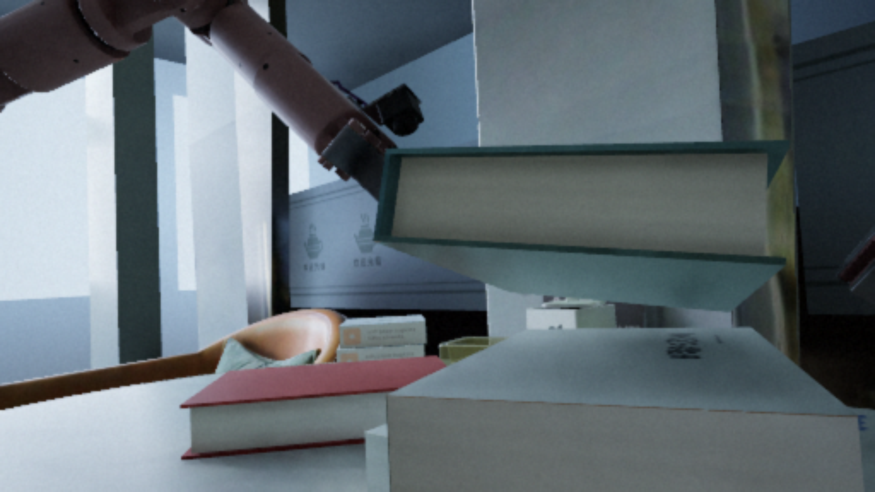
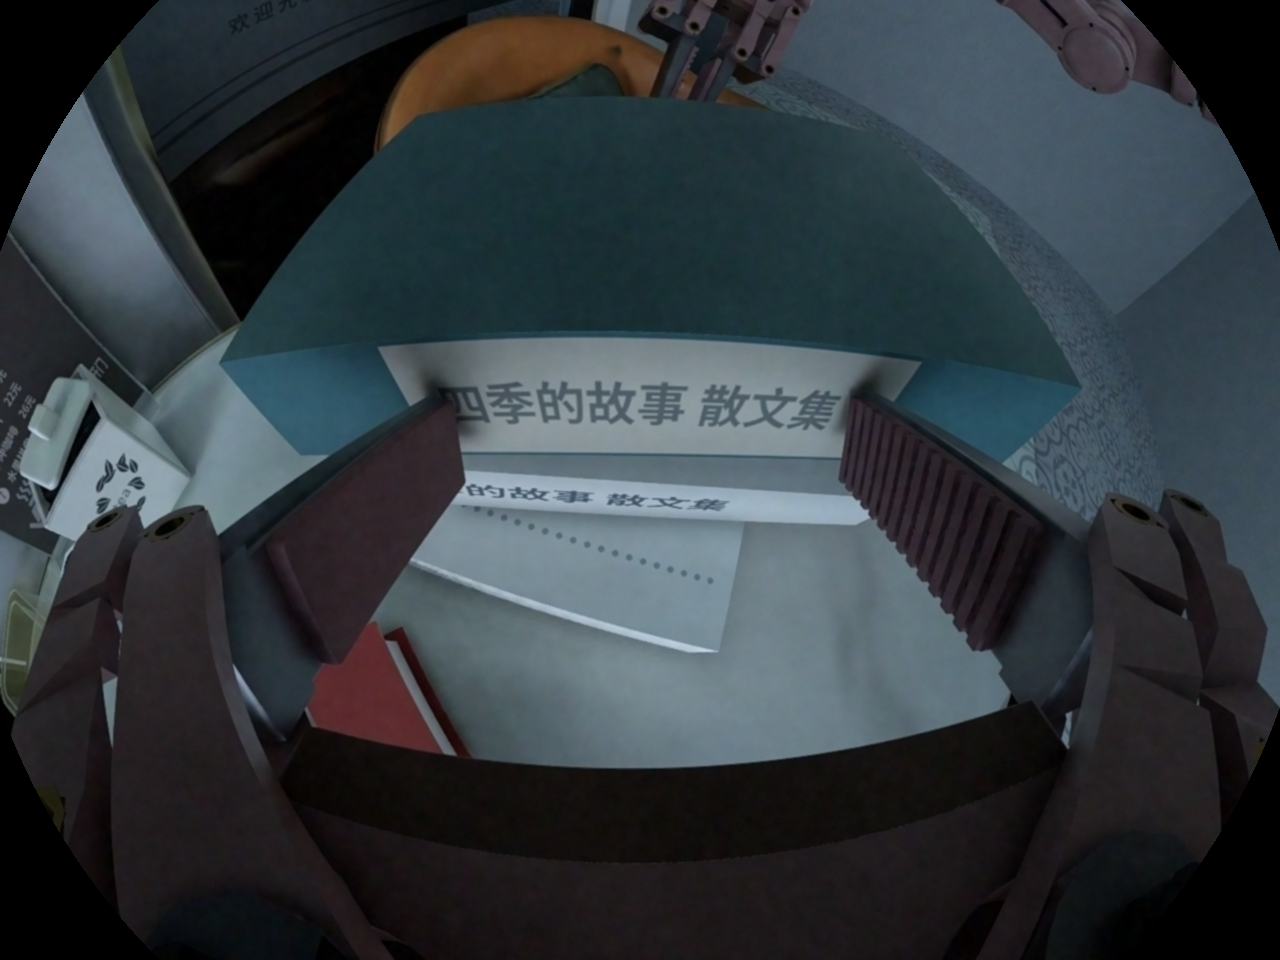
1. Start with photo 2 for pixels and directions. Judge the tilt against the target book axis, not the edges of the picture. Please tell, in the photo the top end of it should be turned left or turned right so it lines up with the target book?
right
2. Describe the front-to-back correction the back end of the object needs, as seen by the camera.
Leaning toward the camera
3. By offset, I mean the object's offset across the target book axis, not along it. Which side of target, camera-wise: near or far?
Near.
